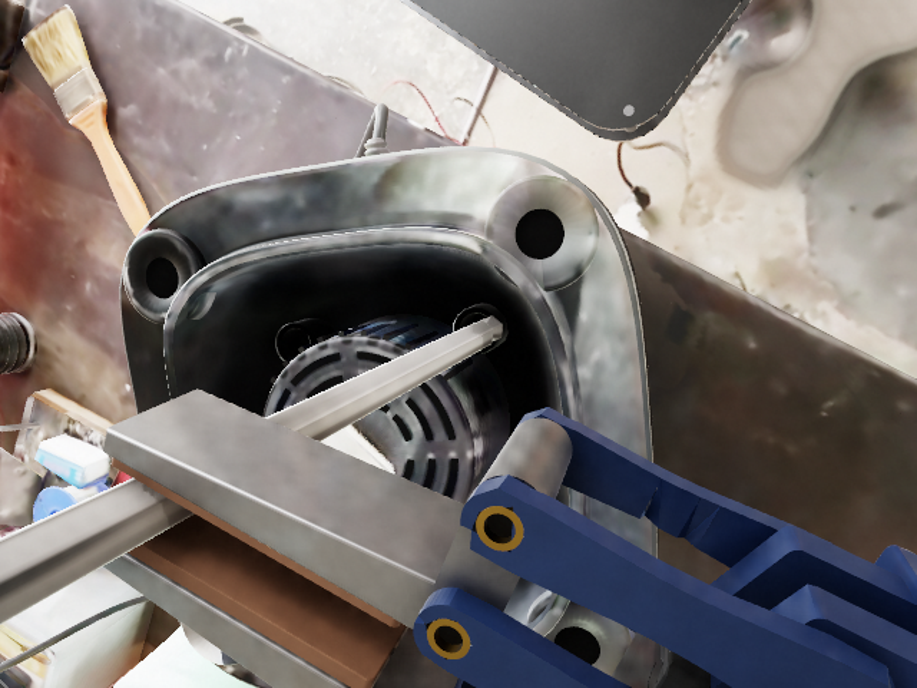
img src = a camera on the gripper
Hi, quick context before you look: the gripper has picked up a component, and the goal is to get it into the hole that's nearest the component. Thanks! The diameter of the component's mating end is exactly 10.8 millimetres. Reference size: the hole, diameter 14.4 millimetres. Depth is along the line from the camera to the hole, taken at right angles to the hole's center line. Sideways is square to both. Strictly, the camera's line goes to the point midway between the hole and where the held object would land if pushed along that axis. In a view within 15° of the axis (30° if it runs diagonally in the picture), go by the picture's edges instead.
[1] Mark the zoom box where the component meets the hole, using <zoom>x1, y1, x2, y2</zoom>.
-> <zoom>430, 230, 580, 380</zoom>
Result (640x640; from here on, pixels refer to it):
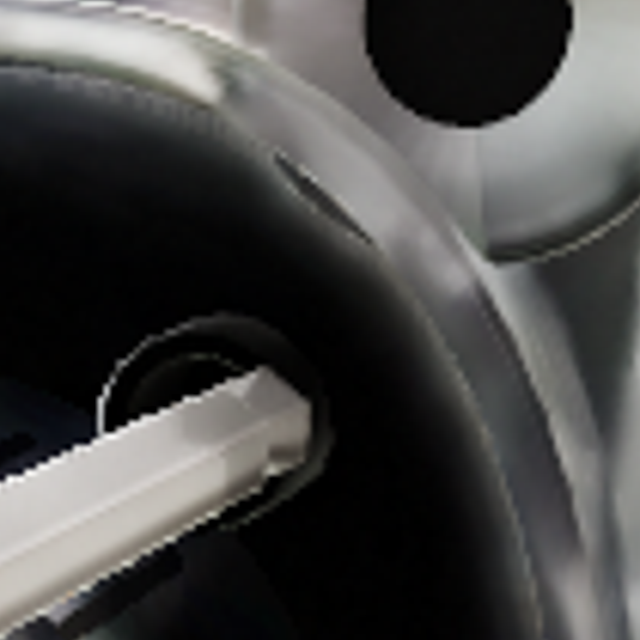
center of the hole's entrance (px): (195, 432)
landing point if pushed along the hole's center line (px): (278, 415)
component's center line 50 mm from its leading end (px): (65, 523)
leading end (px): (274, 417)
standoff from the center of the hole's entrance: 0.17 cm
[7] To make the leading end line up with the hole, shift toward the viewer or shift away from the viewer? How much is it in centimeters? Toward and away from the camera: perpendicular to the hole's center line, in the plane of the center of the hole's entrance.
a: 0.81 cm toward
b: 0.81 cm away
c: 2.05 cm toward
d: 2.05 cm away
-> b
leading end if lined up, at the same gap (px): (190, 434)
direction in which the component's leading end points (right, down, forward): [0.38, -0.19, 0.91]
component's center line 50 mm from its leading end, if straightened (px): (130, 495)
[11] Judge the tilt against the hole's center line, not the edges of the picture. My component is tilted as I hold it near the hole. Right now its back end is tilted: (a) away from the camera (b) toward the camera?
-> a
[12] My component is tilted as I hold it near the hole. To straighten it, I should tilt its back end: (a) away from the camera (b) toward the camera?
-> b
